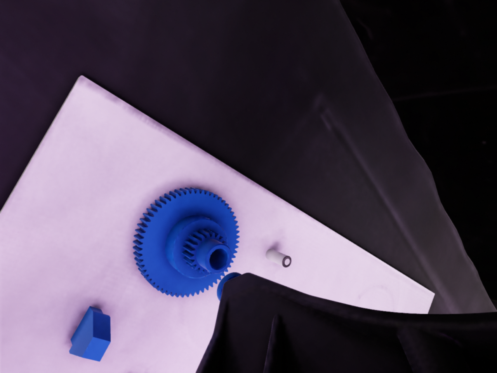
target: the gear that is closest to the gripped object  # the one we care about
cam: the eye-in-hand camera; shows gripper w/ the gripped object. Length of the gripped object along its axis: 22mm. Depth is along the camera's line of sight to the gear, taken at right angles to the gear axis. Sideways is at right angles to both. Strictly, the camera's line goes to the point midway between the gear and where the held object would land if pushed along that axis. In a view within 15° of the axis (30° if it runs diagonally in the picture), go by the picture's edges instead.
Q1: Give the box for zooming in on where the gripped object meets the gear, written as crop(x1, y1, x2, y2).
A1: crop(170, 220, 270, 320)
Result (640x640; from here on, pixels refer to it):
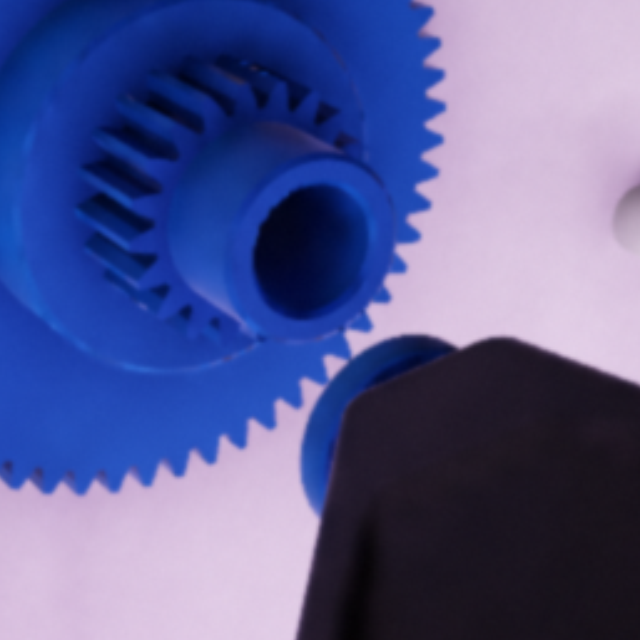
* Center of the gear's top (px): [315, 249]
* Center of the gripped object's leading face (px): [391, 435]
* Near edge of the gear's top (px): [244, 203]
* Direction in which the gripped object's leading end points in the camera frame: [-0.54, -0.14, 0.83]
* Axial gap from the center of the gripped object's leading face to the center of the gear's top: 23.4 mm
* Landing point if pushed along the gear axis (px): [233, 327]
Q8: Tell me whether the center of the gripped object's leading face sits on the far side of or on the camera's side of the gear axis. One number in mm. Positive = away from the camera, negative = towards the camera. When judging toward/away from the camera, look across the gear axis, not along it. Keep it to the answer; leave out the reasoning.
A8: -2.5
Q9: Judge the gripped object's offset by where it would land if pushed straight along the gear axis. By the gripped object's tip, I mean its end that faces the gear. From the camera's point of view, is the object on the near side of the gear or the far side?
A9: The near side.
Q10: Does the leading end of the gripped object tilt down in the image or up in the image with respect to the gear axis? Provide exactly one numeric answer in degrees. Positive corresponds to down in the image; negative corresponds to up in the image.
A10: -1.2
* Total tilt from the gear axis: 1.3°
